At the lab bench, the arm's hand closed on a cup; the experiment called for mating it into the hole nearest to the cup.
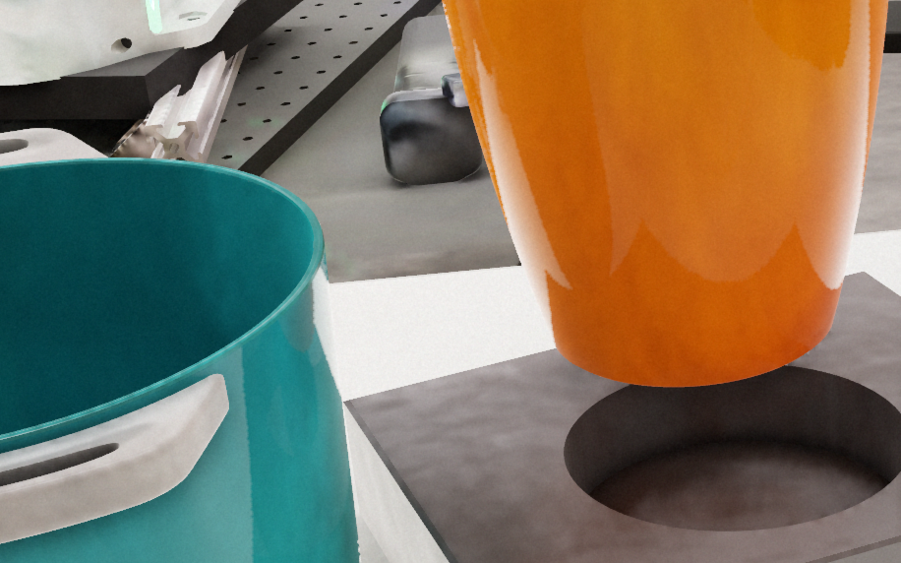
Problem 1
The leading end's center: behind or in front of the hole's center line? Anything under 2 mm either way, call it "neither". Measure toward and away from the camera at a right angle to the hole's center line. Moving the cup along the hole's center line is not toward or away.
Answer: behind
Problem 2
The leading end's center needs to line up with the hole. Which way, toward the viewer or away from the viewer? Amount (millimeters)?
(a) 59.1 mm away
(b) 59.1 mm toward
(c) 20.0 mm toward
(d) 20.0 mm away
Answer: c
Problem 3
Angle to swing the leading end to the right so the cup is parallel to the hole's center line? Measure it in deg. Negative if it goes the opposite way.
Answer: -1
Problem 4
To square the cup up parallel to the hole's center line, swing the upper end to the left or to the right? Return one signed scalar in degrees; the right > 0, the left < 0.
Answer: 1
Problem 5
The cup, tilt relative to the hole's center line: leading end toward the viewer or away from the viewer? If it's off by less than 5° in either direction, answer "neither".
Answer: neither
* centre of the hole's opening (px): (734, 440)
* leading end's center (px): (691, 325)
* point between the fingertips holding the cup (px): (540, 3)
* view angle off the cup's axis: 64°
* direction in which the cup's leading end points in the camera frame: [0.13, 0.90, 0.42]
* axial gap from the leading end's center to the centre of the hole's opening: 13.6 mm
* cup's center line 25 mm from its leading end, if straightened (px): (683, 199)
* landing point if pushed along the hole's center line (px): (695, 390)
